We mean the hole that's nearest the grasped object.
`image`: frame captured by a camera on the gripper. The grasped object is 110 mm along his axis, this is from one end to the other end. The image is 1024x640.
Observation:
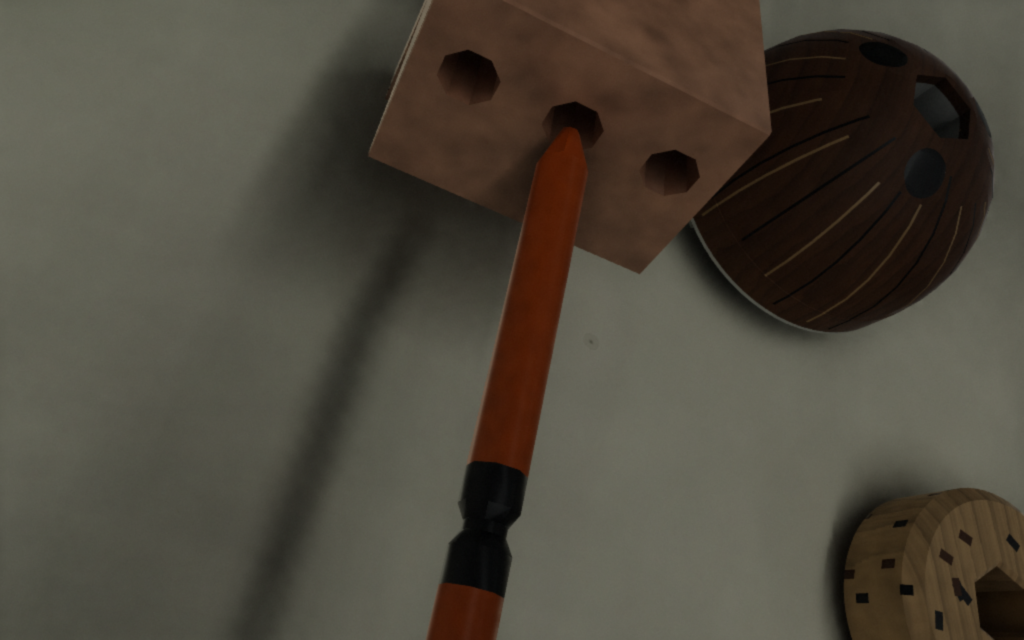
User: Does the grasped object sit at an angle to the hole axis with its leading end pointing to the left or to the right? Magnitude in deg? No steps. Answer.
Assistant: 2.9° right

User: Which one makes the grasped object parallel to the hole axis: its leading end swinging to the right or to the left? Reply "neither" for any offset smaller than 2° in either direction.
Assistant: left

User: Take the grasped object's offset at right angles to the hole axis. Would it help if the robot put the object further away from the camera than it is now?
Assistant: No

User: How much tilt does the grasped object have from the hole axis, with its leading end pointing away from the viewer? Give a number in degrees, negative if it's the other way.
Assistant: -12.1

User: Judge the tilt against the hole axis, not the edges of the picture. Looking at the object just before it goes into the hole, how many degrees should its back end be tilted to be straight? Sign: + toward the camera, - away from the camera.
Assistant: +12.1°

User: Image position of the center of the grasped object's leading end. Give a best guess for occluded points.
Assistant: [569, 133]

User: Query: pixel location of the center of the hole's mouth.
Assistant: [572, 127]

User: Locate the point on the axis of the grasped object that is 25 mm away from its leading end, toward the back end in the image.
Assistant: [536, 289]

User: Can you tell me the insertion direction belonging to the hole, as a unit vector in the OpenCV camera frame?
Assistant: [0.14, -0.77, 0.62]

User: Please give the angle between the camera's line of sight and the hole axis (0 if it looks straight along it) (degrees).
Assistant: 37.9

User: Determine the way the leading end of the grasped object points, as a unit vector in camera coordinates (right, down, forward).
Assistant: [0.20, -0.88, 0.44]

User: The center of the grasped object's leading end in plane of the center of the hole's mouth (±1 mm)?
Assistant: yes

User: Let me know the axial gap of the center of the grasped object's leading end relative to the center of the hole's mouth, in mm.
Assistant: 0.4

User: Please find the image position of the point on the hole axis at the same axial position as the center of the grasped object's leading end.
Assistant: [572, 129]
